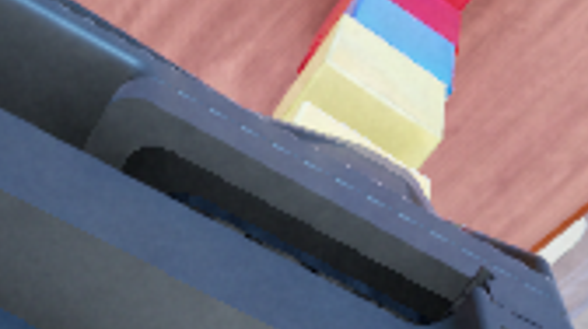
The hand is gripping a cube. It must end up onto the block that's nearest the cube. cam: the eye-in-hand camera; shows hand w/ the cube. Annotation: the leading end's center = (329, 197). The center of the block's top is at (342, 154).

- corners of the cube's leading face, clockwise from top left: (304, 97), (433, 181), (353, 289), (229, 213)
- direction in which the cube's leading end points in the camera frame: [0.10, -0.38, 0.92]
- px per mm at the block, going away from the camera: 4.4
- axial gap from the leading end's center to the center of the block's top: 10.6 mm
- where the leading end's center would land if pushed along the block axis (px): (336, 173)
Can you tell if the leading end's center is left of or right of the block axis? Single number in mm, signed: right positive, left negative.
-0.1
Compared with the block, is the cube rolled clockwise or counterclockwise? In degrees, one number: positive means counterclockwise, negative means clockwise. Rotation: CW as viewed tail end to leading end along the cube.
2.1
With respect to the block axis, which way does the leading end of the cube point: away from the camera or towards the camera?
away
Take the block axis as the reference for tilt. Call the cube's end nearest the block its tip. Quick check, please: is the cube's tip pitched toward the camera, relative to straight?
No
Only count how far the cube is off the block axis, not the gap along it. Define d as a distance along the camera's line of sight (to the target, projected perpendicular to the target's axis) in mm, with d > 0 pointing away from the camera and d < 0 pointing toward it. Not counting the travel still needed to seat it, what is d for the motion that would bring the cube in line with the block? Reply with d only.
-4.6
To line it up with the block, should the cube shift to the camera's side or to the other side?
the camera's side
